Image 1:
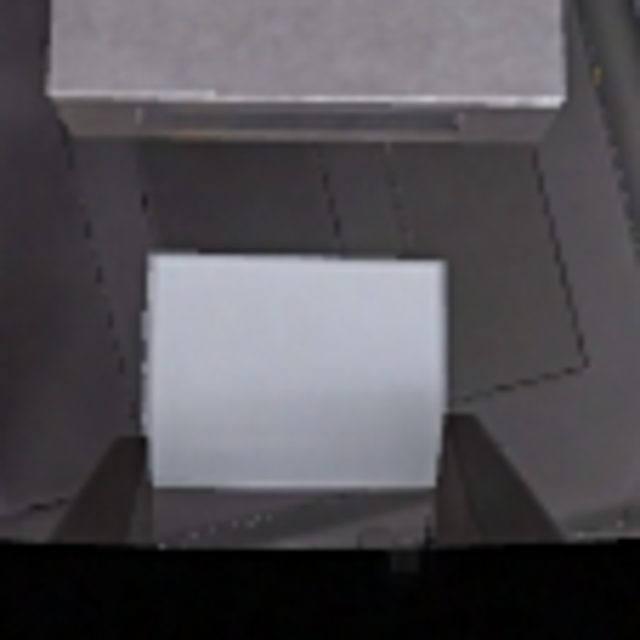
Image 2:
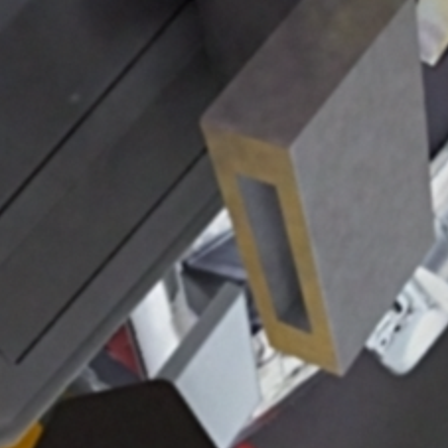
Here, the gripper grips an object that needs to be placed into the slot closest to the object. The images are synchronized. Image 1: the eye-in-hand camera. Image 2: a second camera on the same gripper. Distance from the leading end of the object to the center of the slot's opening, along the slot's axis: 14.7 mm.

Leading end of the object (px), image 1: (297, 259)
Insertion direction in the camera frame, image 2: [0.55, -0.76, 0.36]
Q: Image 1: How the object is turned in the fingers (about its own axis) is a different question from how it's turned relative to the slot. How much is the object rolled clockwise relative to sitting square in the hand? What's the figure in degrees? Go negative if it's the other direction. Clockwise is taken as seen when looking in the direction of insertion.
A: +6.6
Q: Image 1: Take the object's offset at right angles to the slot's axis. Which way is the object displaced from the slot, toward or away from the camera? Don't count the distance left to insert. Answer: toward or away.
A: toward
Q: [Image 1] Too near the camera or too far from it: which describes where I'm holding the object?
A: Too near the camera.
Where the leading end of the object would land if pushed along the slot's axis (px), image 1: (299, 108)
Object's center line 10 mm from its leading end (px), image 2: (205, 400)
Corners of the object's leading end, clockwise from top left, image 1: (149, 252), (444, 261), (438, 266), (148, 258)
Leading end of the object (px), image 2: (246, 345)
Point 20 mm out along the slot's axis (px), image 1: (296, 323)
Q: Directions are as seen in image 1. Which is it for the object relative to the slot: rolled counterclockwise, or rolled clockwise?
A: Clockwise
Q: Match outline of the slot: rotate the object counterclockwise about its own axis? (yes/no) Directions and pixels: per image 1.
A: Yes
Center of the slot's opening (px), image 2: (276, 259)
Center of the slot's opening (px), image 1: (299, 121)
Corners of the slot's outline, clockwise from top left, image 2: (234, 172), (275, 185), (312, 335), (277, 321)
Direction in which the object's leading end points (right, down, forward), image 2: [0.55, -0.76, 0.35]
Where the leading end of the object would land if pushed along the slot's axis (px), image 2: (302, 269)
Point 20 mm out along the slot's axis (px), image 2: (198, 362)
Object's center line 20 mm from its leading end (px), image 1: (296, 478)
